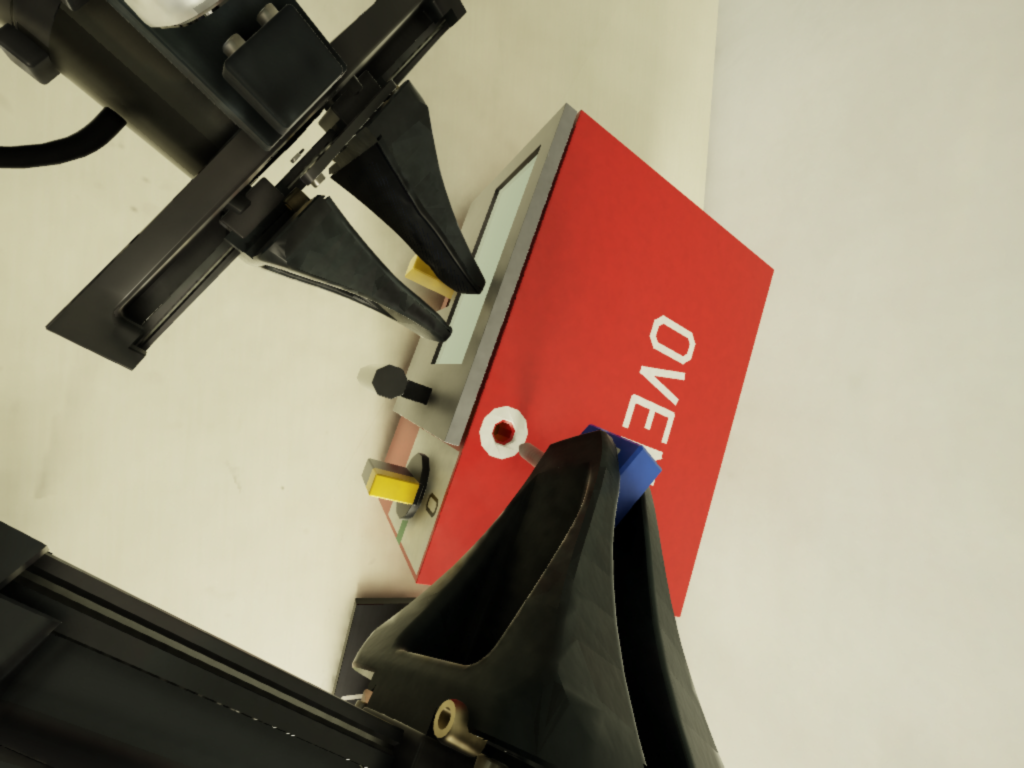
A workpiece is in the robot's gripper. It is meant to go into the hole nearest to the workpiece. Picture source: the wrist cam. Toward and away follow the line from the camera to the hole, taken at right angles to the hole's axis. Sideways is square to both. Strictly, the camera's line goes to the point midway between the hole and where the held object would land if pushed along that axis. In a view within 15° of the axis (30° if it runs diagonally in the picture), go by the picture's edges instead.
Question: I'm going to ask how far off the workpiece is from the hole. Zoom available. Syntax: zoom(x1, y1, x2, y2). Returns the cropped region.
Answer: zoom(470, 400, 570, 500)
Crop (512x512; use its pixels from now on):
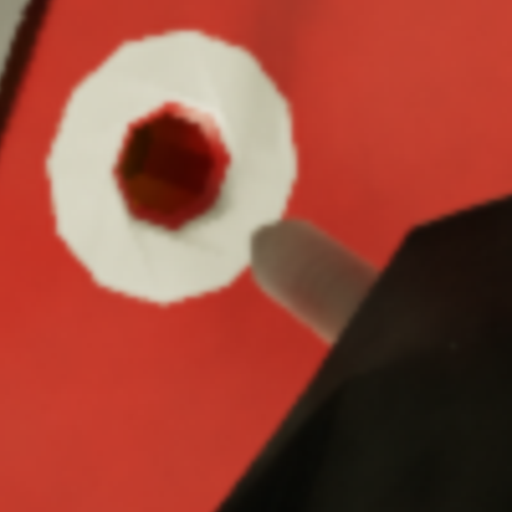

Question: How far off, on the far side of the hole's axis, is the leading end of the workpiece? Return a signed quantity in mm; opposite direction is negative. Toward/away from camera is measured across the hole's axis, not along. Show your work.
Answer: Leading end at (262, 238), hole at (176, 166)
Gap along the axis ≈ 3.1 mm
Pushed straight in, it lands at (243, 230)
Its miss has a component of 85.4 px to the far side
Scale that way ≈ 11.68 px/mm
Offset = 85.4 / 11.68 = 7.3 mm
Answer: 7.3

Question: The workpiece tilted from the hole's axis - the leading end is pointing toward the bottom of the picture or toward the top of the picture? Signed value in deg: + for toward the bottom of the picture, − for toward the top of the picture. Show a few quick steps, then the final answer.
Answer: Leading end at (262, 238)
10 mm back along its center line: (317, 279)
If it were straight, that would be at (327, 264)
The difference has a component of 16.8 px toward the bottom of the picture
At about 14.33 px/mm, that's 16.8 / 14.33 = 1.2 mm
Its rear end leans asin(1.2 / 10) = 7° that way, so its leading end points toward the top of the picture
Answer: -7
